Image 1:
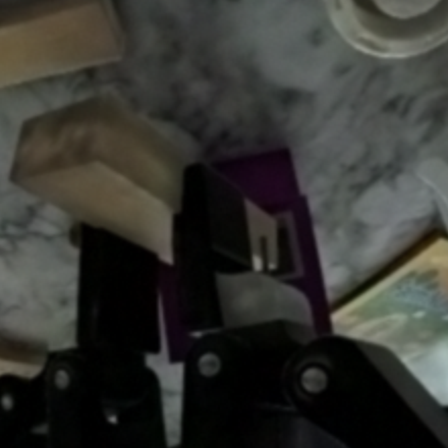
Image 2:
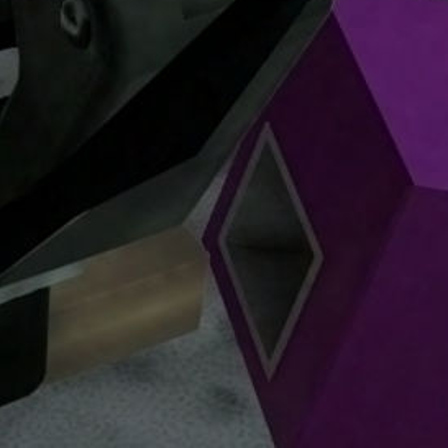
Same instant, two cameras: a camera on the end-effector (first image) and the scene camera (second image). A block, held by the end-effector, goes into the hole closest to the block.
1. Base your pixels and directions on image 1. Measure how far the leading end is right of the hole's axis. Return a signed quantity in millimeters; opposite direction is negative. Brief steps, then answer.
Leading end at [239, 250], hole at [247, 253]
Gap along the axis ≈ 16.3 mm
Pushed straight in, it lands at [244, 252]
Its miss has a component of 2.3 px left
Scale that way ≈ 3.12 px/mm
Offset = 2.3 / 3.12 = 0.7 mm
=> -0.7
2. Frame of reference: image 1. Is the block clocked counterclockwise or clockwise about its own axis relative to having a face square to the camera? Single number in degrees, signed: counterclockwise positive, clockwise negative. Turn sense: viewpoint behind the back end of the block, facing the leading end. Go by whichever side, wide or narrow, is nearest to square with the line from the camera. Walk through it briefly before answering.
Across its leading end, its midline runs from [239, 274] to [239, 227]
Square to the camera, that would run from [226, 271] to [252, 229]
So it's rolled about 34° counterclockwise
=> +34
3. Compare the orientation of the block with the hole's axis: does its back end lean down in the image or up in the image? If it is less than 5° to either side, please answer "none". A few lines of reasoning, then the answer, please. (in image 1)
Leading end at [239, 250]
50 mm back along its center line: [133, 188]
If it were straight, that would be at [214, 238]
The difference has a component of 54.9 px up in the image
At about 4.63 px/mm, that's 54.9 / 4.63 = 11.9 mm
Its back end leans asin(11.9 / 50) = 14° that way, so its leading end points down in the image
=> up
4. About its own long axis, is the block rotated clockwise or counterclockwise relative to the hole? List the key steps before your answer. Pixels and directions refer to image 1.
Across its leading end, its midline runs from [239, 274] to [239, 227]
Matched to the hole, that would run from [241, 273] to [237, 228]
So it's rolled about 5° clockwise
=> clockwise
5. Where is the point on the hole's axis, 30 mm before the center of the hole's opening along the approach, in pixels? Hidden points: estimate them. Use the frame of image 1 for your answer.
[237, 248]
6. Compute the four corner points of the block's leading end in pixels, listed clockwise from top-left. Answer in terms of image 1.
[204, 233], [276, 220], [278, 268], [202, 278]
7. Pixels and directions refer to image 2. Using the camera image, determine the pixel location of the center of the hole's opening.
[267, 248]
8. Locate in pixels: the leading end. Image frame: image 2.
[161, 236]
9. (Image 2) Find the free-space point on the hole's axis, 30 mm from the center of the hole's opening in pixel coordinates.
[67, 218]
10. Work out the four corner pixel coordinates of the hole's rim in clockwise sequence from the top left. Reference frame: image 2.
[267, 138], [315, 256], [269, 362], [224, 240]
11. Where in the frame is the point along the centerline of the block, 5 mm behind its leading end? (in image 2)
[130, 247]
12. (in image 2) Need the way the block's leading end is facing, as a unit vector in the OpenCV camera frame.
[0.83, -0.27, 0.48]
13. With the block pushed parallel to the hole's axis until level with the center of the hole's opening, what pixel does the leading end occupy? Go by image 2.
[268, 252]
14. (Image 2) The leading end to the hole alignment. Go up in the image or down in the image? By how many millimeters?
up, 0.6 mm
